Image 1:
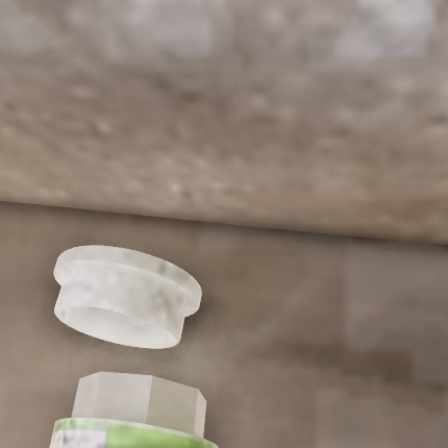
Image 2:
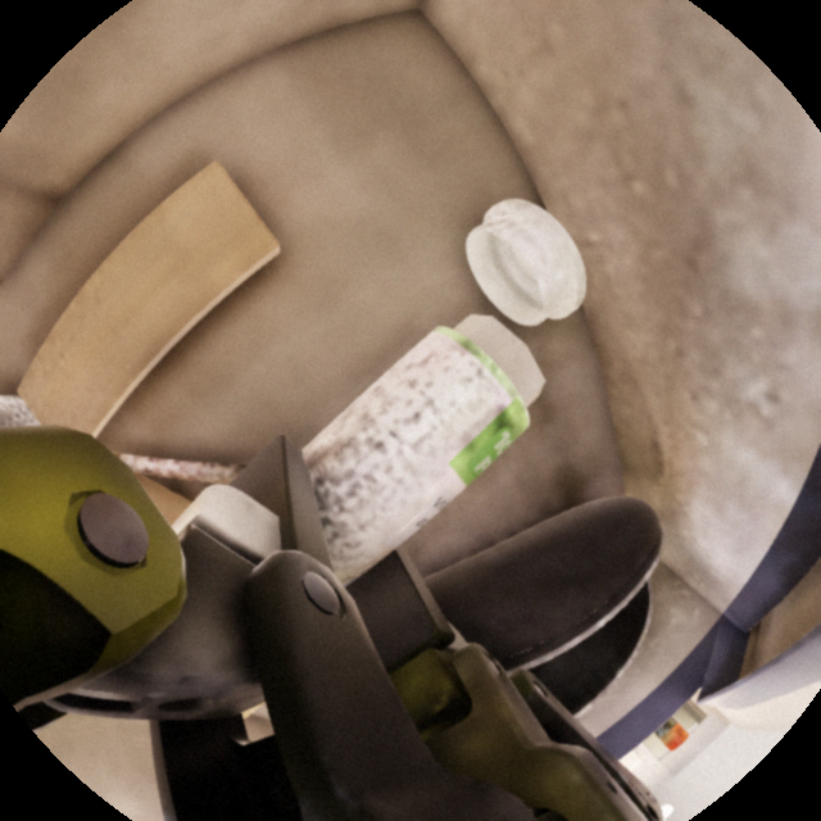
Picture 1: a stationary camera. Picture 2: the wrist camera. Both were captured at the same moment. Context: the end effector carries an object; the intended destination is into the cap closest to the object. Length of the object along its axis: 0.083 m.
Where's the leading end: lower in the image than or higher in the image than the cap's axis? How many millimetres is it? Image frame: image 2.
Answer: lower, 15 mm
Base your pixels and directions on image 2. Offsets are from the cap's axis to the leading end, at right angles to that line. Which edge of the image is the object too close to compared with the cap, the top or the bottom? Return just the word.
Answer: bottom
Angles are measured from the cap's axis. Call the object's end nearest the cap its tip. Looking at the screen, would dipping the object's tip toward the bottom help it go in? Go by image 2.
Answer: Yes
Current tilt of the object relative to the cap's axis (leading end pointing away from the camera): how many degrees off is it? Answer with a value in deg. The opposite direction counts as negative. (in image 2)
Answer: +1
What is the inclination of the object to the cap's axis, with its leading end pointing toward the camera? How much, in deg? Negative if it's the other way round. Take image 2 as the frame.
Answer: -1
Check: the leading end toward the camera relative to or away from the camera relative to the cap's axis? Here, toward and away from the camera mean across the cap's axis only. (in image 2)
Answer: toward
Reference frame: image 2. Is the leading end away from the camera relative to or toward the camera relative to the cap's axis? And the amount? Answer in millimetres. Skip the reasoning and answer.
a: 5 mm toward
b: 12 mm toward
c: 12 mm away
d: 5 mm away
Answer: a
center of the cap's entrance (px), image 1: (116, 328)
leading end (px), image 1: (143, 389)
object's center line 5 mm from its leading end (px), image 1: (139, 417)
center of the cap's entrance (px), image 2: (503, 278)
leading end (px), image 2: (505, 355)
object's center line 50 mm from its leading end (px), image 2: (336, 506)
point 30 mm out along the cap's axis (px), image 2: (404, 345)
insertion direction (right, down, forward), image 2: [0.80, -0.59, 0.05]
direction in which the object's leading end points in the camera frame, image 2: [0.75, -0.66, 0.05]
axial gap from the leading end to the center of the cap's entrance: 13 mm
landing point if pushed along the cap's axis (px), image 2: (547, 324)
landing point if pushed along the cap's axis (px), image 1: (158, 320)
